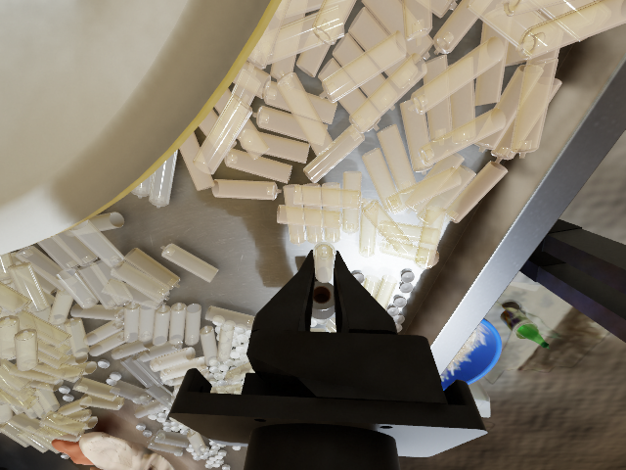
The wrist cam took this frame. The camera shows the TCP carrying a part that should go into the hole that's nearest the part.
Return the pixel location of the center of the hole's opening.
[321, 294]
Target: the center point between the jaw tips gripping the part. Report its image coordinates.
[324, 256]
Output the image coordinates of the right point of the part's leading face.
[333, 274]
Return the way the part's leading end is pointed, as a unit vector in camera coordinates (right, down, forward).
[0.04, 0.44, 0.90]
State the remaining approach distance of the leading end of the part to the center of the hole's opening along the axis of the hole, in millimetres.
22.3 mm
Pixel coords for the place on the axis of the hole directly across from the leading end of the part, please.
[321, 281]
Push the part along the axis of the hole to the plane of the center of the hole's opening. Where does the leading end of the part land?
[323, 287]
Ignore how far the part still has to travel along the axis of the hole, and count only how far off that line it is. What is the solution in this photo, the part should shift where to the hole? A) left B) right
A
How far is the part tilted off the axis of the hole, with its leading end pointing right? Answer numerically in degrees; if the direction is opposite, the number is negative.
+0.6
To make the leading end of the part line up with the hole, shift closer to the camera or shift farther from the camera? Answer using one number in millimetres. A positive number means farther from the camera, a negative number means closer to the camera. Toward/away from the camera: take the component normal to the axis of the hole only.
-6.7
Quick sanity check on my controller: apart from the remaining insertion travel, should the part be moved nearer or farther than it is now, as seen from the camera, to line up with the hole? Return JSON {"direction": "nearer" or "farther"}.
{"direction": "nearer"}
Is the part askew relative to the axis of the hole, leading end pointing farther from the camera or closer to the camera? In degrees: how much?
15.5° farther
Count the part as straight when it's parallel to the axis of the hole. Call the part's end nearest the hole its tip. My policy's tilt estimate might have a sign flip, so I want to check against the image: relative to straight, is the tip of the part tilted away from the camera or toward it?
The tip is tilted away from the camera.
